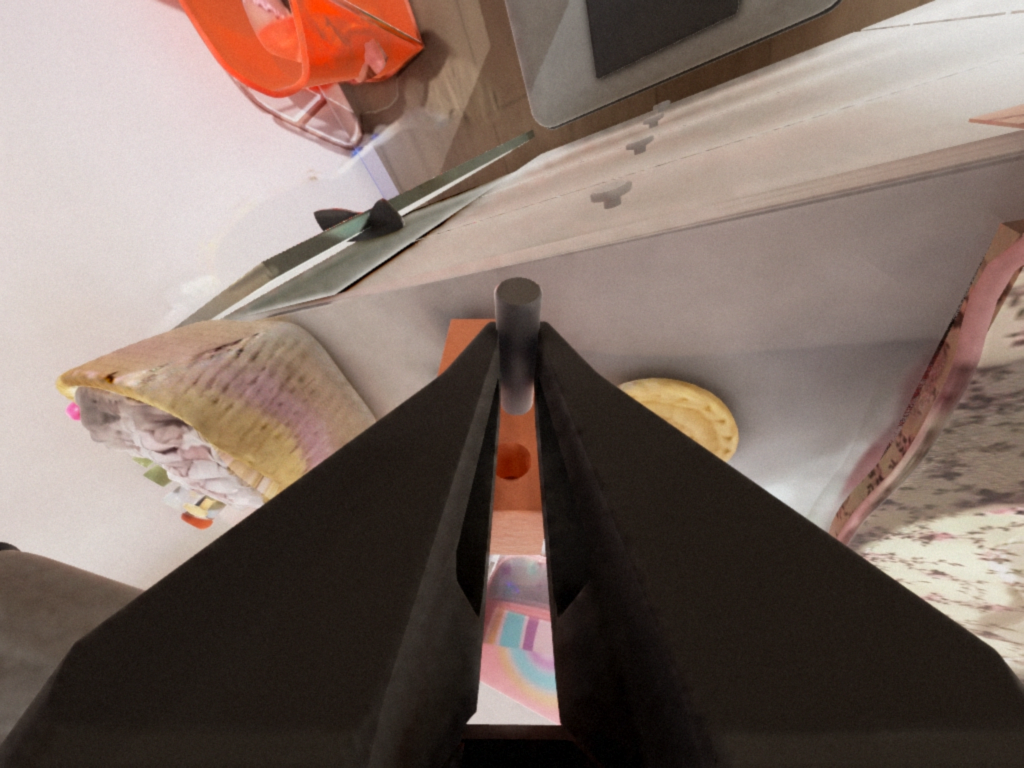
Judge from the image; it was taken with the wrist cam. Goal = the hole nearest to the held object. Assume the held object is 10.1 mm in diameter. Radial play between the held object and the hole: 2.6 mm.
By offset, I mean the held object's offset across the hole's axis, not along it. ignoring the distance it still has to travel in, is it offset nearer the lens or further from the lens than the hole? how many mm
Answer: further from the lens, 6 mm

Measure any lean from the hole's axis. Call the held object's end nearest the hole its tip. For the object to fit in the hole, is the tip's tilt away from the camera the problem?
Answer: Yes

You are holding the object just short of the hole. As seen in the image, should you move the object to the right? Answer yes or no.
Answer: No

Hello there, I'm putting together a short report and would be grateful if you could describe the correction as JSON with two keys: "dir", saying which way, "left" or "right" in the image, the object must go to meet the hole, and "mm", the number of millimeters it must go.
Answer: {"dir": "left", "mm": 2}
